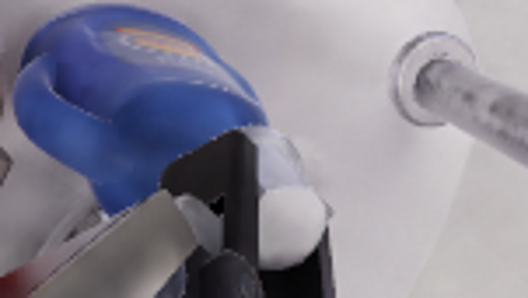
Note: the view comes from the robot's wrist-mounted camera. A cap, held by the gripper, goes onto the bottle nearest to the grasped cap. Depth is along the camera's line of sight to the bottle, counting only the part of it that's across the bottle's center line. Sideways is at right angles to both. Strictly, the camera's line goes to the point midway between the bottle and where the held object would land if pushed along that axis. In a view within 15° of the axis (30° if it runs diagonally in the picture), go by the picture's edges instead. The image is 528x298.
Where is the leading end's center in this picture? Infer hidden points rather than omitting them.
(245, 176)

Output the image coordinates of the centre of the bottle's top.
(199, 185)

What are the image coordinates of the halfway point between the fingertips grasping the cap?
(247, 192)

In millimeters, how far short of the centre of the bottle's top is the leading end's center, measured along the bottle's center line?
14.4 mm

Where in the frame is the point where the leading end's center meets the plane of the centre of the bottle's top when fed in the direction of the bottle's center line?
(226, 152)

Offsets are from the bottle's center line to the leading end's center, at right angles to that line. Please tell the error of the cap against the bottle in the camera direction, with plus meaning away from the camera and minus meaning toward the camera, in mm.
-2.8 mm

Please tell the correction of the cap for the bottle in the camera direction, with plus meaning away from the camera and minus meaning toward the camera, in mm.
+2.8 mm

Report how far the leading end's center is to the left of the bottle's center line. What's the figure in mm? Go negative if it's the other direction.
-10.2

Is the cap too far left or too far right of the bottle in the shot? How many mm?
Right, 10.2 mm
